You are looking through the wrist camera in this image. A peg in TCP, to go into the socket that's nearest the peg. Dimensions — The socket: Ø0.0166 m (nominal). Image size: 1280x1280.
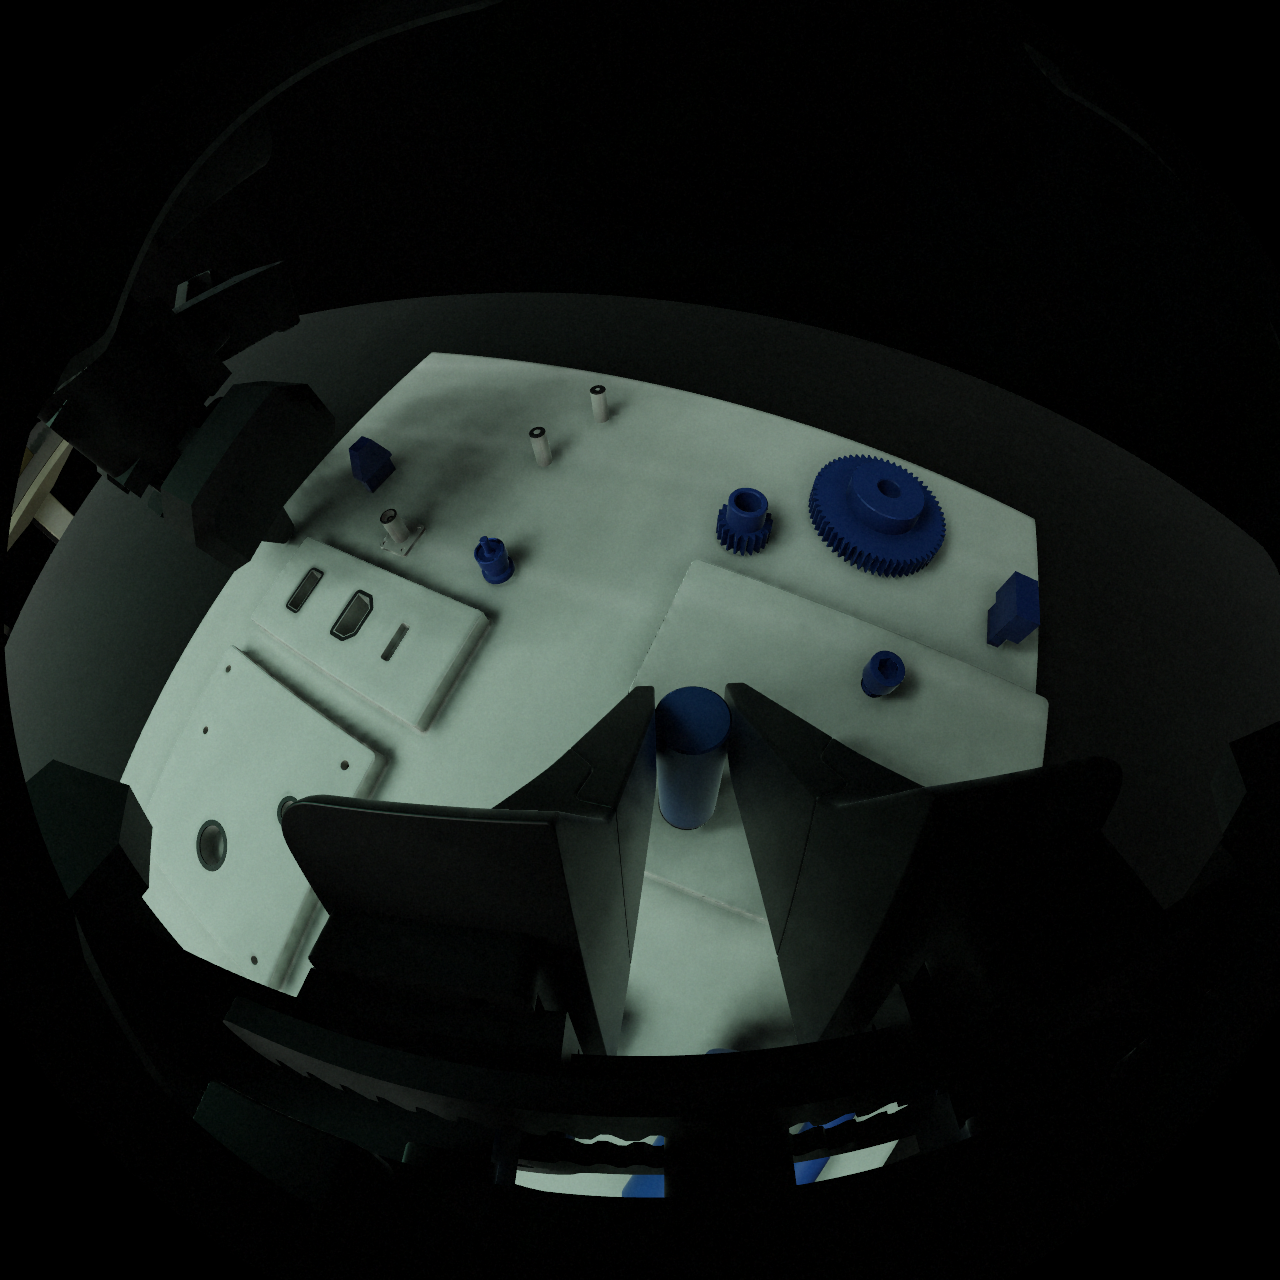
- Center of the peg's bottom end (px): (687, 803)
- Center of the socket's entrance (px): (687, 801)
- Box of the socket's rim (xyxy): [658, 774, 715, 829]
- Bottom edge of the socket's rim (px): (687, 829)
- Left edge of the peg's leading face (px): (659, 803)
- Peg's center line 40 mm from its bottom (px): (691, 739)

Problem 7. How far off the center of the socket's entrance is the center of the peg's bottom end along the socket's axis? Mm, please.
Unclear from nearly end-on: about 3 to 19 mm. A look from the side would help.
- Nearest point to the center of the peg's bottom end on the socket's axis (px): (688, 798)
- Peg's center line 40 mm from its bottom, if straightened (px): (694, 777)

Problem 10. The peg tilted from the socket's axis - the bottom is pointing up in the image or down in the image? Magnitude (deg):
Down, 12°

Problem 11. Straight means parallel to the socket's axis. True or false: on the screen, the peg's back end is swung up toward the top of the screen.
True

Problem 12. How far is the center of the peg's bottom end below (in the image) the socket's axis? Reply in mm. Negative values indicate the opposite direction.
+1.5
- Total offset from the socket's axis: 1.5 mm
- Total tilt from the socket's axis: 12°
